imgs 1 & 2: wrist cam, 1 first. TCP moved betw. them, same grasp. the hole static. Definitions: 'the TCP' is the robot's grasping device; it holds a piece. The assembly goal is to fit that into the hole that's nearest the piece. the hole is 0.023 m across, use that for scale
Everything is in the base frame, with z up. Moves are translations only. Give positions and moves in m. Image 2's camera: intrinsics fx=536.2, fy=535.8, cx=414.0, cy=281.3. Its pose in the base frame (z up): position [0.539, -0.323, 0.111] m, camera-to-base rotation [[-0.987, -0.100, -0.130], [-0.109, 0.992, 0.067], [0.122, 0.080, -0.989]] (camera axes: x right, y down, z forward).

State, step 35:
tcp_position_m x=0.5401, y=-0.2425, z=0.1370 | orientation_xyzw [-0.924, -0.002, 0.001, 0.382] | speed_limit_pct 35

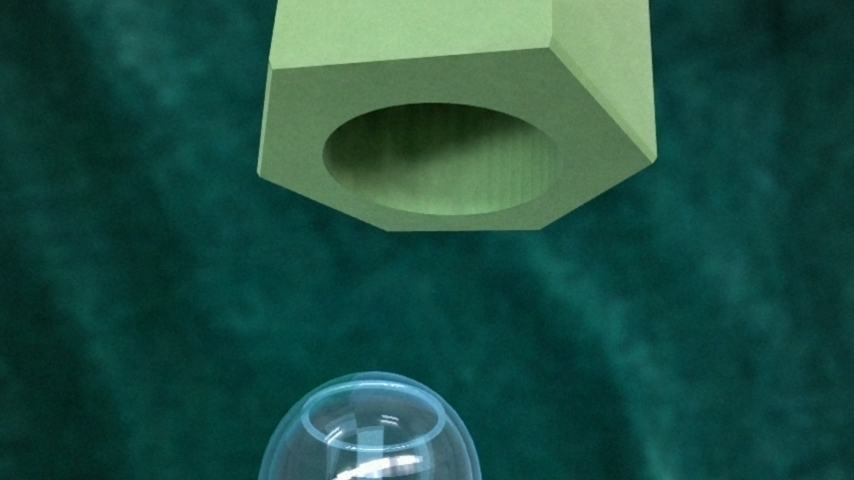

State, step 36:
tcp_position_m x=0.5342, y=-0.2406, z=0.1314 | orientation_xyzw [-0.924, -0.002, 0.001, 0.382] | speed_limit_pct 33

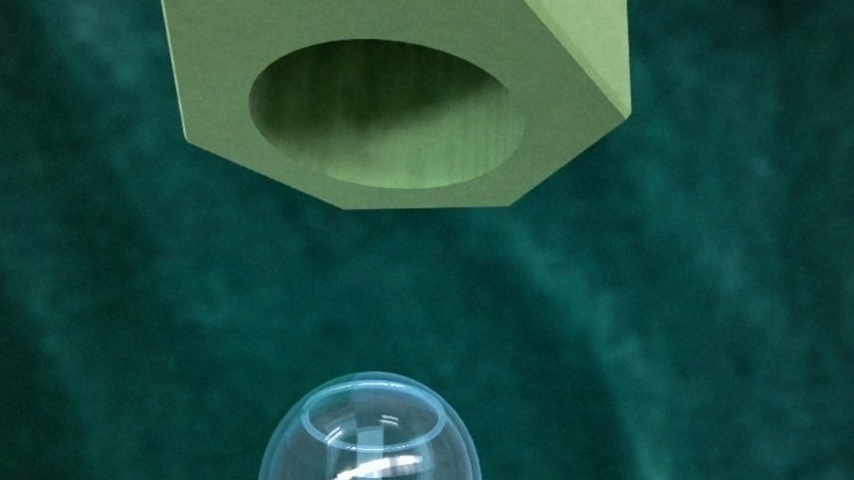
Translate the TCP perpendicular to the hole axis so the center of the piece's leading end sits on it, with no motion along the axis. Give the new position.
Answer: x=0.5358, y=-0.2444, z=0.1427

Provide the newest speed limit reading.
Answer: 33%

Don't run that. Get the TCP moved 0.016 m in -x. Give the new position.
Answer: x=0.5182, y=-0.2406, z=0.1314

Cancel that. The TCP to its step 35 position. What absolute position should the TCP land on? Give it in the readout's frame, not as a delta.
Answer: x=0.5401, y=-0.2425, z=0.1370
